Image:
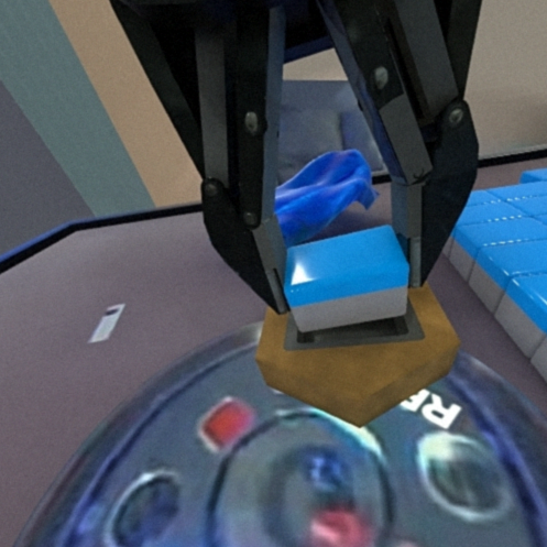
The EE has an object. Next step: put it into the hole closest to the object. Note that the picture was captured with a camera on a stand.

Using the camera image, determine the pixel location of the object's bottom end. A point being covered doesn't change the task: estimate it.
(347, 300)
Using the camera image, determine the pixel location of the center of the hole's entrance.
(348, 313)
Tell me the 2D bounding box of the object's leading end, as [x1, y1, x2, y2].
[299, 270, 407, 334]
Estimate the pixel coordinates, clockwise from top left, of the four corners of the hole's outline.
(300, 298), (393, 288), (410, 334), (296, 343)
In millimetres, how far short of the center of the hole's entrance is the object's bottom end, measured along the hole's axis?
9 mm
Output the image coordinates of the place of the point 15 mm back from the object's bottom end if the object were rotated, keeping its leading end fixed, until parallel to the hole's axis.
(346, 274)
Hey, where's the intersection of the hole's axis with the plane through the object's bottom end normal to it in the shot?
(347, 300)
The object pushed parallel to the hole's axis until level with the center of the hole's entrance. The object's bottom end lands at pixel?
(348, 313)
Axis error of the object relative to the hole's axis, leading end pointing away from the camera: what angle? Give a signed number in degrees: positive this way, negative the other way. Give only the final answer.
6
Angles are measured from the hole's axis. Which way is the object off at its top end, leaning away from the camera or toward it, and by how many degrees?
Toward the camera, 6°
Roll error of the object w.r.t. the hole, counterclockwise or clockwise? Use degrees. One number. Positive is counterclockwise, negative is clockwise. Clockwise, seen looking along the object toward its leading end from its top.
1
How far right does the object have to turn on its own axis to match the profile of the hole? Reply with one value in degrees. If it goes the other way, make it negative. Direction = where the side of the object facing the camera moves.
-1
